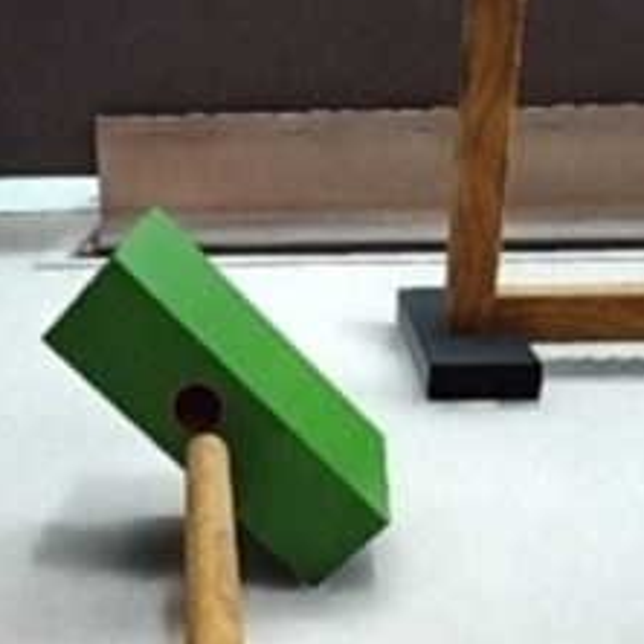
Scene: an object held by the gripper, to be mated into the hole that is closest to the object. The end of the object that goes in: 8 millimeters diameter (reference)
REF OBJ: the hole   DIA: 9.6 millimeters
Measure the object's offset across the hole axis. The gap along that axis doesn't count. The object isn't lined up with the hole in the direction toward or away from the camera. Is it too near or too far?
Too far
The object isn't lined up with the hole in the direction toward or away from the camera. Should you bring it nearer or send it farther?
Nearer
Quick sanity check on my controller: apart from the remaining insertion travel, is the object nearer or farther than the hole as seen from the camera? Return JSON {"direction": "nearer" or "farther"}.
{"direction": "farther"}
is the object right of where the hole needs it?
yes
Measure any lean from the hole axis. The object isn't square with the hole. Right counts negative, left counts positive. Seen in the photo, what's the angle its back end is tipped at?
-7°
